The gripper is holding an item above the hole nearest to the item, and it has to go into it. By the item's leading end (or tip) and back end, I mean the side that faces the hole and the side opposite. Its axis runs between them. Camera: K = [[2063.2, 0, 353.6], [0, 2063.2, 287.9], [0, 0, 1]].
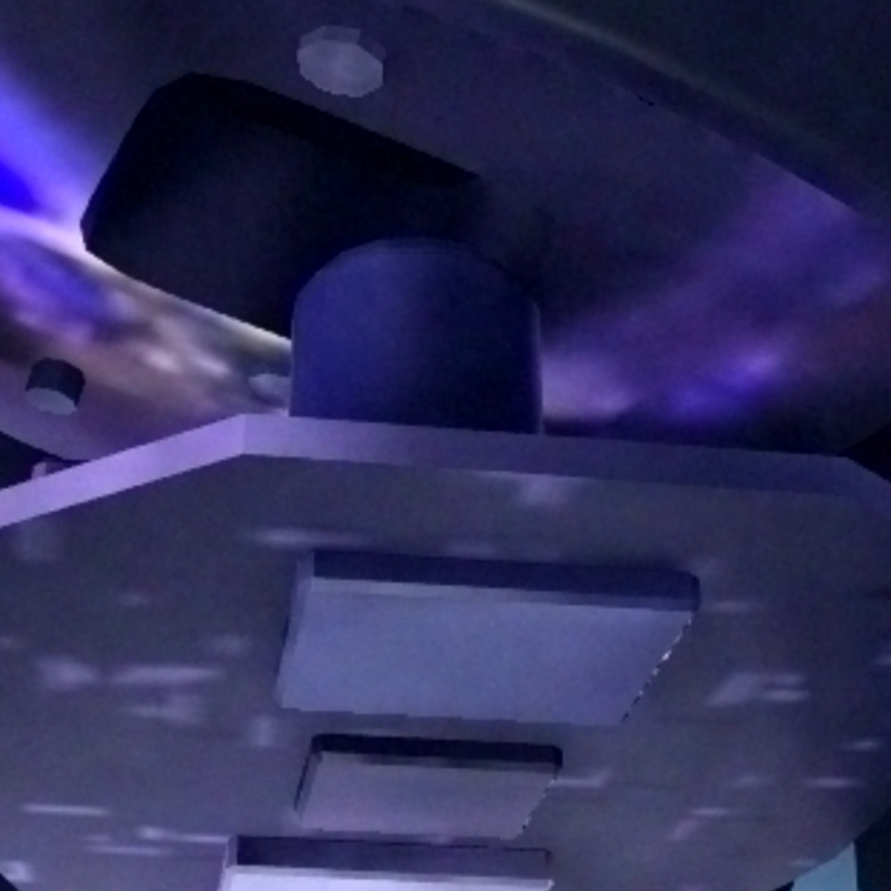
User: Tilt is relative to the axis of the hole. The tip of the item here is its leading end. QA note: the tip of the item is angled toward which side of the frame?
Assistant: Left
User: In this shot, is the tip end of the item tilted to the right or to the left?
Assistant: It's tilted to the left.
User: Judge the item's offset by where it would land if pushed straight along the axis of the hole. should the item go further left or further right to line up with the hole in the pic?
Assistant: further left
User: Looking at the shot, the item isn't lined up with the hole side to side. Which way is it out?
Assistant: Right
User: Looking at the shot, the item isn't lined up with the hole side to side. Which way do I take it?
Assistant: Left
